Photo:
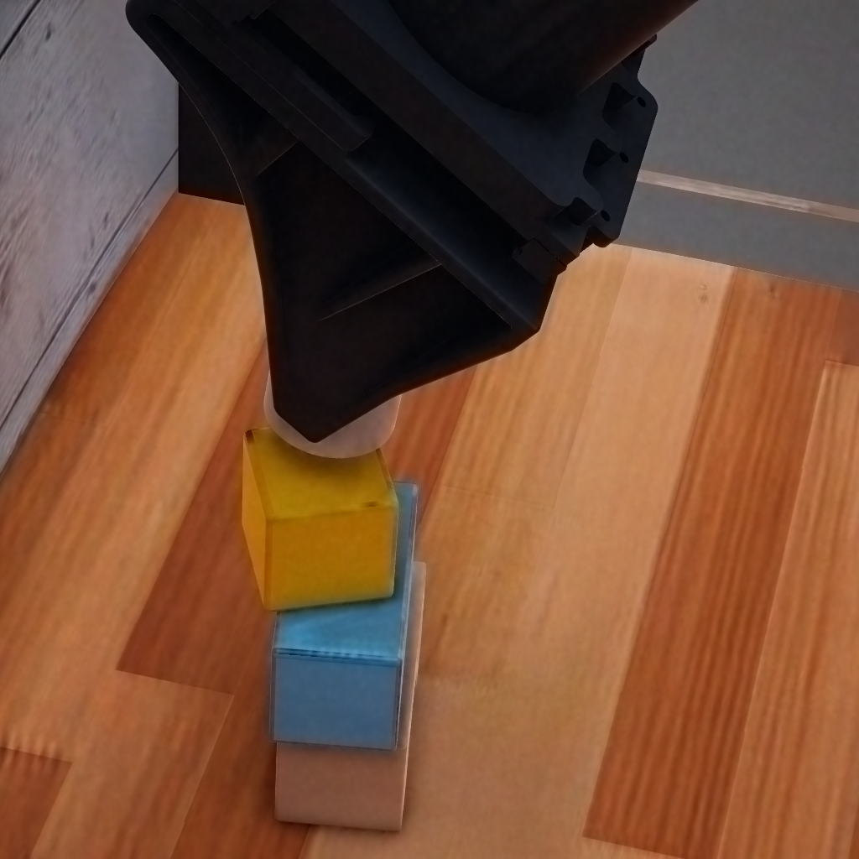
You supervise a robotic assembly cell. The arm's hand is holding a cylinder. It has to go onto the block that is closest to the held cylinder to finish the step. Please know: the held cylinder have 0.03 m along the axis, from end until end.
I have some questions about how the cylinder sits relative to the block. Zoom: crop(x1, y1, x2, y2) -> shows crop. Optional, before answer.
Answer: crop(190, 310, 490, 610)
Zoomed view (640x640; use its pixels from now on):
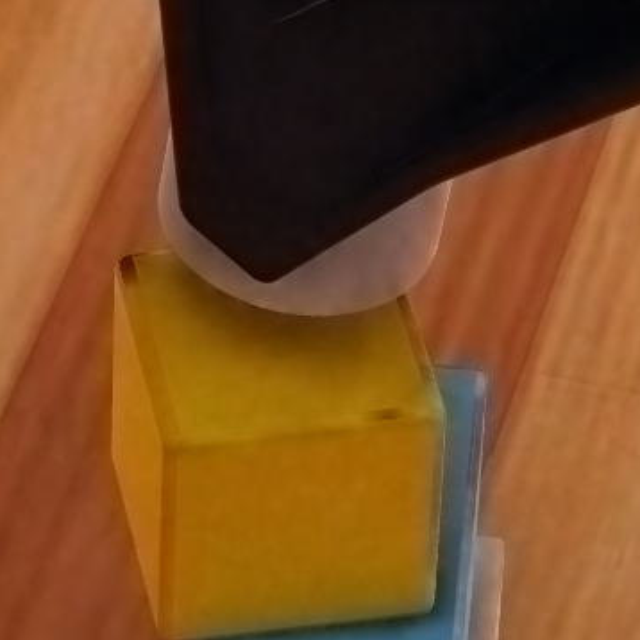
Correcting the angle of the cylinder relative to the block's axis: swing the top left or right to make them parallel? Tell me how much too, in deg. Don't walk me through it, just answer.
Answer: left, 6 degrees
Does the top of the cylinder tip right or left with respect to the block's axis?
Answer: right
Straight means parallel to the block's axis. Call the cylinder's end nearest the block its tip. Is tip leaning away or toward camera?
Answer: away
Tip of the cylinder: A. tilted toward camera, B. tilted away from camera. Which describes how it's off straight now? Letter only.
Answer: B
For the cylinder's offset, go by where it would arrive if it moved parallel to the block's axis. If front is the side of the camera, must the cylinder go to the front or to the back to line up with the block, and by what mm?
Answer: To the front, 5.7 mm.
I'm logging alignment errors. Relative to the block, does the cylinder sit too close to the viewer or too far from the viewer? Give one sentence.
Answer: It sits too far from the viewer.
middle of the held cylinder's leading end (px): [297, 222]
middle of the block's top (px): [279, 329]
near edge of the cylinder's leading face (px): [293, 319]
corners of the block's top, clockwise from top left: [113, 250], [388, 220], [449, 411], [165, 443]
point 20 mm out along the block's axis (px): [285, 181]
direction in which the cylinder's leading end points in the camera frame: [-0.17, 0.73, 0.67]
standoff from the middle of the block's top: 9.7 mm
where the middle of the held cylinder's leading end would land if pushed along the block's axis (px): [294, 293]
